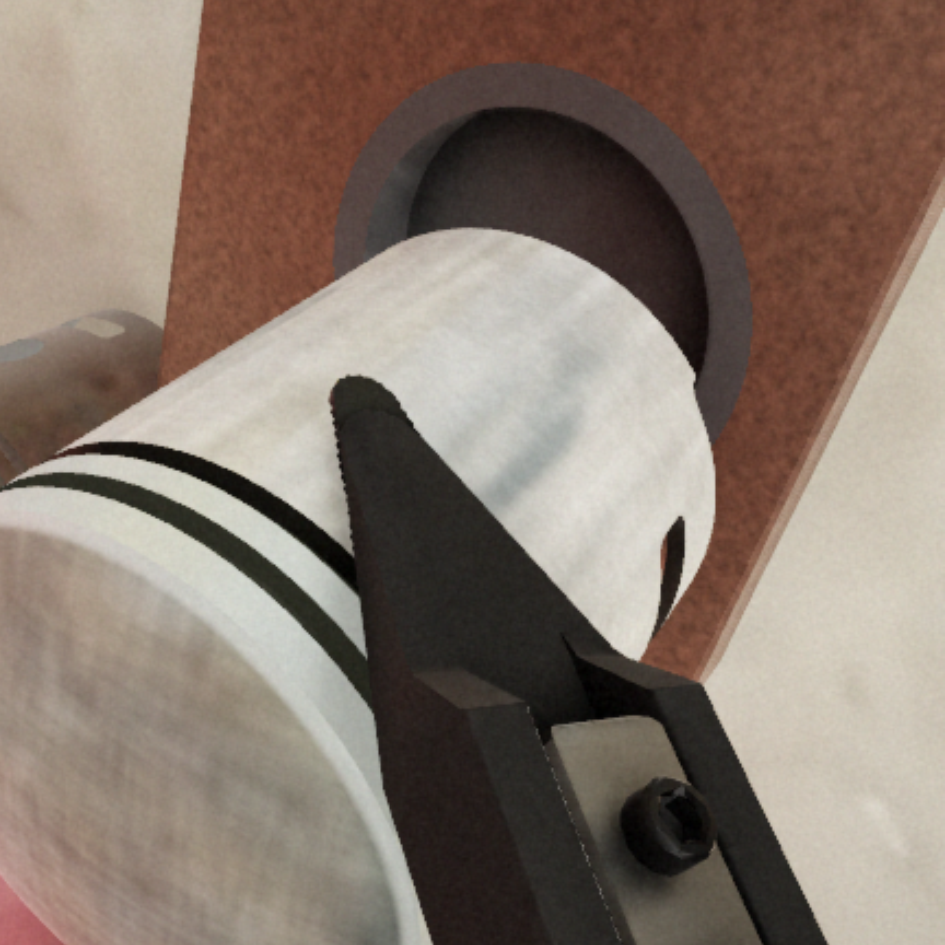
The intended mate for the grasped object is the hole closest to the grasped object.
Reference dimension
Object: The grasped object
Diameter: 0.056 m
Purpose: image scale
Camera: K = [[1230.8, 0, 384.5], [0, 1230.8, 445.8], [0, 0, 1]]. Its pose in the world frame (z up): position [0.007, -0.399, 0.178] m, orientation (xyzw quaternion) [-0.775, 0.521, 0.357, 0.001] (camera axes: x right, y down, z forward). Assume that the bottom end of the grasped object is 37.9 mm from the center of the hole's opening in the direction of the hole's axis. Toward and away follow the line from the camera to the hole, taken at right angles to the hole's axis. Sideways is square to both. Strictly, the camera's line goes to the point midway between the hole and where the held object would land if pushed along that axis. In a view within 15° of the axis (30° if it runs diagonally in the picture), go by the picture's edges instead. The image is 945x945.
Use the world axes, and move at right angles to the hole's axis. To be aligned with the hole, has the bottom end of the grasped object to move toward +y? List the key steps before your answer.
Move toward the bottom of the picture ≈ -14.6 mm, along [-0.55, -0.83, 0.00]
Move further from the camera ≈ 10.3 mm, along [-0.83, 0.55, 0.00]
y: -14.6 × -0.83 + 10.3 × 0.55 = 17.8 mm
So: Yes
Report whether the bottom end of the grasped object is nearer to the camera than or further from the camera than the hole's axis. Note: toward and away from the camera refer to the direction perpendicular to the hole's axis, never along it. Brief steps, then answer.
Leading end at [500, 446], hole at [522, 303]
Gap along the axis ≈ 37.9 mm
Pushed straight in, it lands at [625, 350]
Its miss has a component of 59.5 px nearer to the camera
Scale that way ≈ 5.77 px/mm
Offset = 59.5 / 5.77 = 10.3 mm
So: Nearer
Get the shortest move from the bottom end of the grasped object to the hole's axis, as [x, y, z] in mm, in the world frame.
[-0.5, 17.8, 0.0]
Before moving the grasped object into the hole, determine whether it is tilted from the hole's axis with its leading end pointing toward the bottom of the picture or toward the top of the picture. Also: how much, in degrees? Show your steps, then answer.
Leading end at [500, 446]
50 mm back along its center line: [262, 677]
If it were straight, that would be at [243, 643]
The difference has a component of 39.6 px toward the bottom of the picture
At about 10.61 px/mm, that's 39.6 / 10.61 = 3.7 mm
Its tail end leans asin(3.7 / 50) = 4° that way, so its leading end points toward the top of the picture
So: Up, 4°
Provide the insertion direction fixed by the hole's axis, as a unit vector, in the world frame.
[0.00, 0.00, -1.00]
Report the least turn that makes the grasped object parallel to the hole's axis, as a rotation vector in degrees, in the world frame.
[-3, 3, 0]
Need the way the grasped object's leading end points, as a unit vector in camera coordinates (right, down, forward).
[0.52, -0.44, 0.73]
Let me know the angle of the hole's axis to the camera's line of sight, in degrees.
33°
